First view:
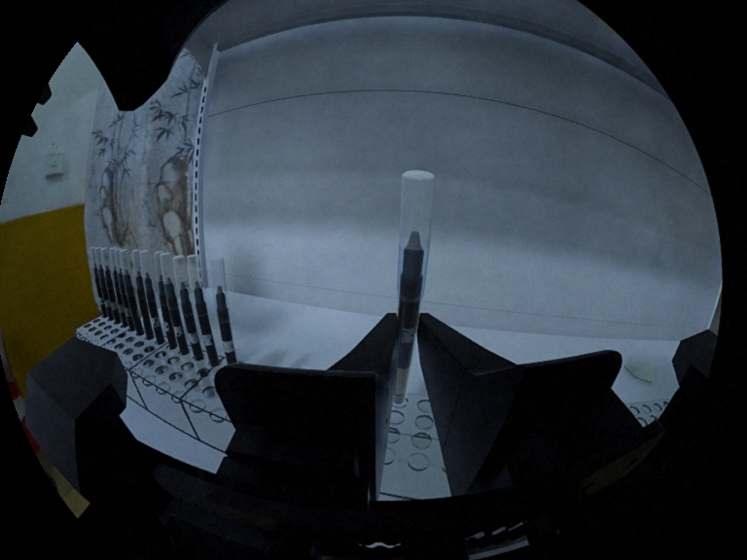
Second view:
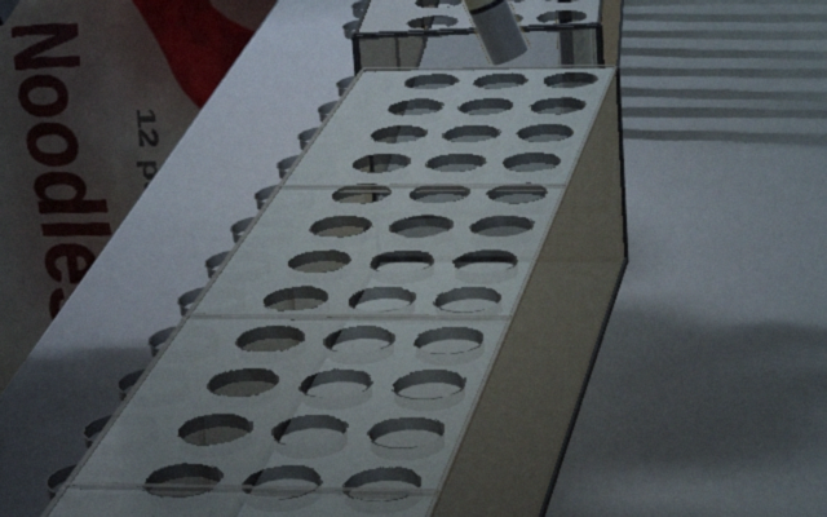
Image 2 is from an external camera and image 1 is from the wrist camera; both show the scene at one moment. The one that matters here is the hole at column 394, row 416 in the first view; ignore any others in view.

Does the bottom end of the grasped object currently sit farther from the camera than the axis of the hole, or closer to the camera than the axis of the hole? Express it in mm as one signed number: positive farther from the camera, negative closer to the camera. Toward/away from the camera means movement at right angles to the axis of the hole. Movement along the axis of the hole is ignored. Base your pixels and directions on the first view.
5.9
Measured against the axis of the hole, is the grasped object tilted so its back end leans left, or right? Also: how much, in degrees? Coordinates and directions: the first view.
0.3° left
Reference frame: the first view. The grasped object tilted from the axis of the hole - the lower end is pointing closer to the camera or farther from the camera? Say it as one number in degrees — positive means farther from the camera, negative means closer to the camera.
20.5
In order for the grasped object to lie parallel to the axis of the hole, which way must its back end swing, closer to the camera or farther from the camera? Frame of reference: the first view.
Farther
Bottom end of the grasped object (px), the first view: (398, 398)
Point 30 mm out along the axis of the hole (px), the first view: (400, 381)
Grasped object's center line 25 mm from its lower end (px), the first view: (400, 378)
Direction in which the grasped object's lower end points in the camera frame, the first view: [0.02, 0.79, 0.61]
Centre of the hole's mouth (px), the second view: (486, 107)
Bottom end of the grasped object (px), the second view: (510, 56)
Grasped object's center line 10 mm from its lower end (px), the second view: (491, 14)
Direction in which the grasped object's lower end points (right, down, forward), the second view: [0.41, 0.88, 0.26]
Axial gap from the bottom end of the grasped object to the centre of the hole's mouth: 11.1 mm
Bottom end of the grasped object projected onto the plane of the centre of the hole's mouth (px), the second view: (513, 106)
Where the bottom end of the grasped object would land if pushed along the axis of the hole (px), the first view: (396, 410)
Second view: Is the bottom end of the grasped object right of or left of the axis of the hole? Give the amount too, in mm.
5.8 mm right
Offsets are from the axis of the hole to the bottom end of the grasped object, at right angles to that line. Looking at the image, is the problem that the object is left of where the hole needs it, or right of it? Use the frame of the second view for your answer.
It's right of it.
